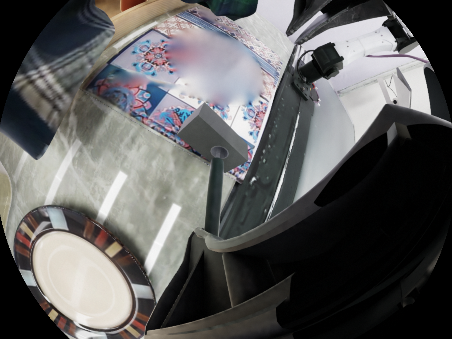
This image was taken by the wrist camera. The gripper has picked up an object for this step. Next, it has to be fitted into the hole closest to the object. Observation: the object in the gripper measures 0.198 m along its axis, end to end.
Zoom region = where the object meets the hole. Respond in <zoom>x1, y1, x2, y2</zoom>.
<zoom>170, 120, 270, 220</zoom>
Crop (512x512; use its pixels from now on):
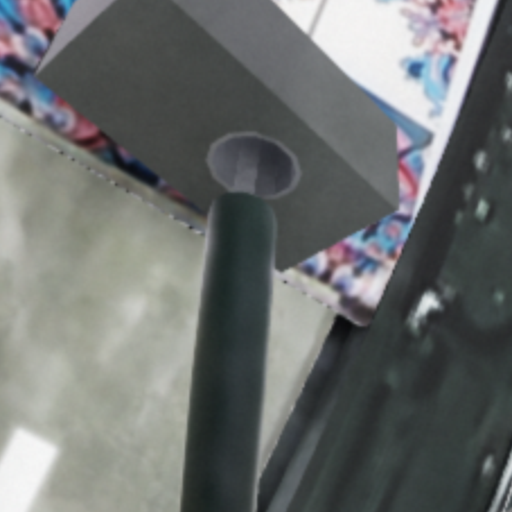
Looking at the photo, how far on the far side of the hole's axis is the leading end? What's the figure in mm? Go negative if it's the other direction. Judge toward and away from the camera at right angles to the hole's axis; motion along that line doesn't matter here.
-0.5
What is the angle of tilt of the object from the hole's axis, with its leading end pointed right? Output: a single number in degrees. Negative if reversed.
-2.3
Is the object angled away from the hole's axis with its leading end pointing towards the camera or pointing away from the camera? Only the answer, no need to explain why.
away
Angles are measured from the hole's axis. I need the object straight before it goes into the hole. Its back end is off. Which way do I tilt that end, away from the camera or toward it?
Away from the camera.
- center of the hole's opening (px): (253, 166)
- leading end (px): (244, 206)
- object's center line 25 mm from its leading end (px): (236, 295)
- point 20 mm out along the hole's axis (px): (242, 237)
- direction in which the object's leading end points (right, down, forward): [0.02, -0.65, 0.76]
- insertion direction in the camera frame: [0.08, -0.74, 0.67]
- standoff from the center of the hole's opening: 12.2 mm
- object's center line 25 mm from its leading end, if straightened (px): (228, 308)
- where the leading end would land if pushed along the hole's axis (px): (251, 164)
